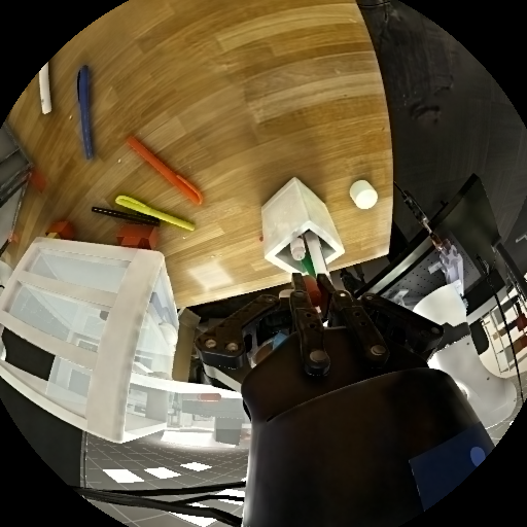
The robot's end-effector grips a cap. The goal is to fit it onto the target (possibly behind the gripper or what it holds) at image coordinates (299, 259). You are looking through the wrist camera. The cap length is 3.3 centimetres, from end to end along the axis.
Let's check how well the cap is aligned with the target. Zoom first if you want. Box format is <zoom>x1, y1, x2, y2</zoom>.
<zoom>260, 230, 370, 340</zoom>
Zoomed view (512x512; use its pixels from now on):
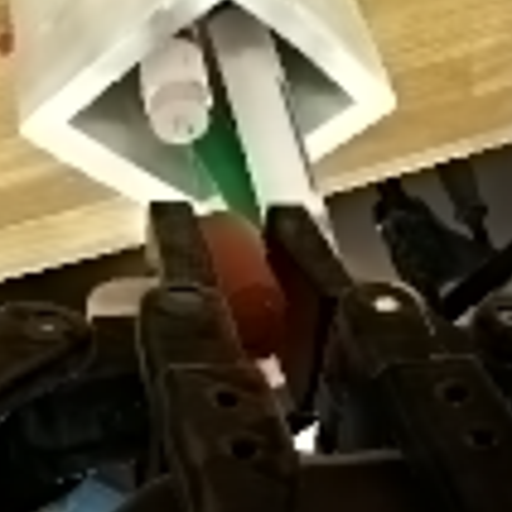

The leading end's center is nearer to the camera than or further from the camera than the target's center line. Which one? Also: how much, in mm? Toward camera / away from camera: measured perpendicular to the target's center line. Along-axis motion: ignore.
further, 2.4 mm

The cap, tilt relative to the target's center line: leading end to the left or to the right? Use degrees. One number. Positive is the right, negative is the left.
-5

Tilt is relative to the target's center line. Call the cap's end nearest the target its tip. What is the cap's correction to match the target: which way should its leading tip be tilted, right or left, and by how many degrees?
Right, 5 degrees

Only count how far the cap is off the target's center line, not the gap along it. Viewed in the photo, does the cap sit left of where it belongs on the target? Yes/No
No

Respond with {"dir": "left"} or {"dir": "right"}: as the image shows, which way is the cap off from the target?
{"dir": "right"}

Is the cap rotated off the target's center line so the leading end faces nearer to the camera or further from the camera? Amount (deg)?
further, 33 deg

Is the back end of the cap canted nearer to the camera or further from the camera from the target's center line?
nearer
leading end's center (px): x=218, y=248
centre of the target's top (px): x=183, y=139
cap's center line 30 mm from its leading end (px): x=248, y=317
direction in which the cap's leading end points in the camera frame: [0.04, -0.28, 0.96]
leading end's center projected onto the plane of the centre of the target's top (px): x=197, y=144
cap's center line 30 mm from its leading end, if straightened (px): x=244, y=388
